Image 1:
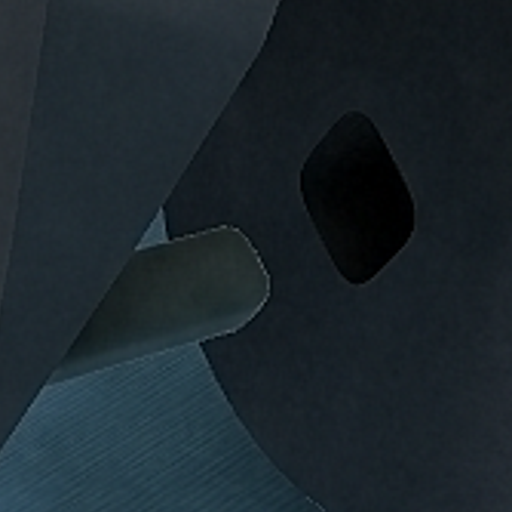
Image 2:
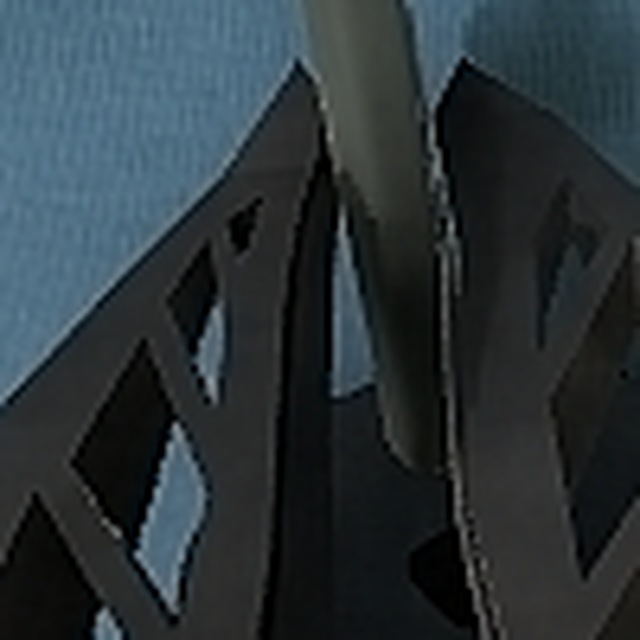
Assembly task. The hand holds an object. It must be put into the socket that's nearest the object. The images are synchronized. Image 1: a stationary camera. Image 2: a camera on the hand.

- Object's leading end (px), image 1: [243, 274]
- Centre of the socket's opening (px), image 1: [355, 199]
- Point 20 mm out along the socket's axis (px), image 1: [147, 239]
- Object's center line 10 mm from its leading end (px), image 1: [134, 305]
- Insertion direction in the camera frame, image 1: [0.82, -0.20, 0.54]
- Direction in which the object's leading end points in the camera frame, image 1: [0.80, -0.25, 0.54]
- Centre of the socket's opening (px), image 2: [480, 567]
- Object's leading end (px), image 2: [435, 449]
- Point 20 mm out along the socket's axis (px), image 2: [459, 428]
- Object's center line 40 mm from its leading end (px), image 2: [366, 76]
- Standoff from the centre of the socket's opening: 13.6 mm
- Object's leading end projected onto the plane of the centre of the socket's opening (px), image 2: [450, 541]
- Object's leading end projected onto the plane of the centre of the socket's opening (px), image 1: [381, 244]
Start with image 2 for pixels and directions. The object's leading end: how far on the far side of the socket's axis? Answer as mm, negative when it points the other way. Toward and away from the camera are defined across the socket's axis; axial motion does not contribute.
3.8
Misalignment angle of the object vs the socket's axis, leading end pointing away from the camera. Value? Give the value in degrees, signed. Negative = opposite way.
-3
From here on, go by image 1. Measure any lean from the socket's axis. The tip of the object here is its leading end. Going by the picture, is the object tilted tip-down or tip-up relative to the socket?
tip-up
